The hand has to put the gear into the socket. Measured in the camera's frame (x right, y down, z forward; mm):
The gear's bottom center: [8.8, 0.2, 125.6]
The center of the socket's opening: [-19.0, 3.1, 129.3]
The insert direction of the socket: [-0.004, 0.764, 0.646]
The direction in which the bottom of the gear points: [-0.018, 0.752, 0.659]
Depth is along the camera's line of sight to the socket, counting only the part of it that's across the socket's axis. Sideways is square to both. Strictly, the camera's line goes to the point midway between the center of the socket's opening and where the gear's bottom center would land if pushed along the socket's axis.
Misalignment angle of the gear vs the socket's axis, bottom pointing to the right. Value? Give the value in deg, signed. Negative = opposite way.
-1
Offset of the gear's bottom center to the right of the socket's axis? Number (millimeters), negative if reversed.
27.7
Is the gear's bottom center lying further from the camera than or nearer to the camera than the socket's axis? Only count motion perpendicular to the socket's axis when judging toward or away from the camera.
nearer
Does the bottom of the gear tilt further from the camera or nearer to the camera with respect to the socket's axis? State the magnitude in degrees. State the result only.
1° further
